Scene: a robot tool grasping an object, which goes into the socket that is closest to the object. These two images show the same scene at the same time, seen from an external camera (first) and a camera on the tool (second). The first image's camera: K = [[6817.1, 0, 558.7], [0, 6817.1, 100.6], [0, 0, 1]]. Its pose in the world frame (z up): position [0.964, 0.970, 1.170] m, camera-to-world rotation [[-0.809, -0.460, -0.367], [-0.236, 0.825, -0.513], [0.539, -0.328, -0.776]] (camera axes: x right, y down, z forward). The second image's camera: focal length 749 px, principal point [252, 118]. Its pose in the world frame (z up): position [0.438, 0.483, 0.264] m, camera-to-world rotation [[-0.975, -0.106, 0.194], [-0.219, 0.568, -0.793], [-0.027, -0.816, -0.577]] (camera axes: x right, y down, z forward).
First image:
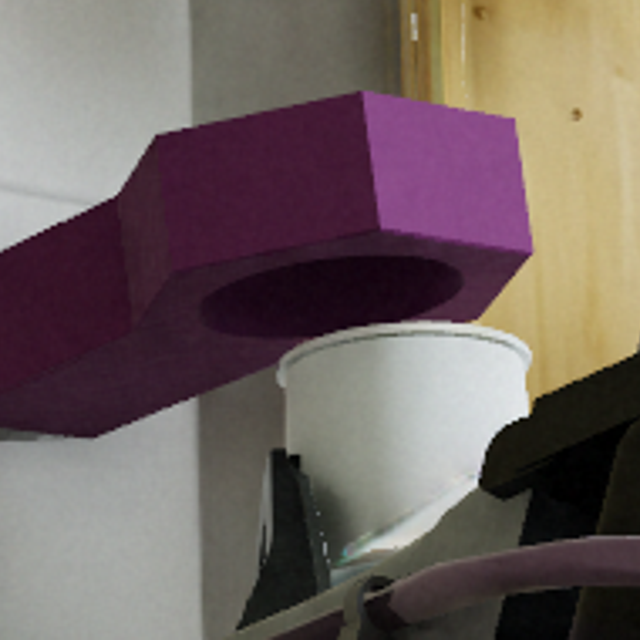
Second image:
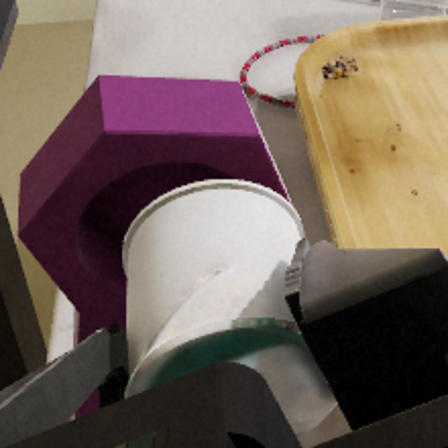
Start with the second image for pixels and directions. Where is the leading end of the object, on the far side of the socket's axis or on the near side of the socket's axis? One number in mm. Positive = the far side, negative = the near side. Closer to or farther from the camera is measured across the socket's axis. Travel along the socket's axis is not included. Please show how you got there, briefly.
The second image: leading end at [214, 248], socket at [168, 235]
The first image: leading end at [403, 360], socket at [330, 297]
Let g be the gap along the axis, d the offset away from the second image's camera, and s the offset to the right in the second image
s ≈ 11.6 mm
In the second image it looks 5.9 mm out along the axis: 0.69 g + 0.72 d - 0.03 s = 5.9
In the first image it looks 13.8 mm out along the axis: 0.96 g + 0.25 d + 0.13 s = 13.8
Solving: g = 14.1 mm, d = -4.8 mm
So: -4.8

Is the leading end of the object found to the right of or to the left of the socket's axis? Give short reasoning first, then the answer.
Leading end at [214, 248], socket at [168, 235]
Gap along the axis ≈ 14.0 mm
Pushed straight in, it lands at [205, 213]
Its miss has a component of 41.0 px right
Scale that way ≈ 3.54 px/mm
Offset = 41.0 / 3.54 = 11.6 mm
So: right

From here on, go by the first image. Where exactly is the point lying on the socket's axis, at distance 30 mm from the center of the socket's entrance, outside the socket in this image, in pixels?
[349, 446]

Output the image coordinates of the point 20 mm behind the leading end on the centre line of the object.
[409, 460]

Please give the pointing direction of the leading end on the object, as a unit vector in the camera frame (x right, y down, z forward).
[-0.06, -0.94, 0.33]

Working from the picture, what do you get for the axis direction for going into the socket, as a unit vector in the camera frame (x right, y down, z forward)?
[-0.13, -0.94, 0.31]

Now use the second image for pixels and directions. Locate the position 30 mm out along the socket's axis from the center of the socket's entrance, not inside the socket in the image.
[183, 316]

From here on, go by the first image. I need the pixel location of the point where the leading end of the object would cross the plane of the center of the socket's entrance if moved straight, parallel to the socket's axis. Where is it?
[394, 291]
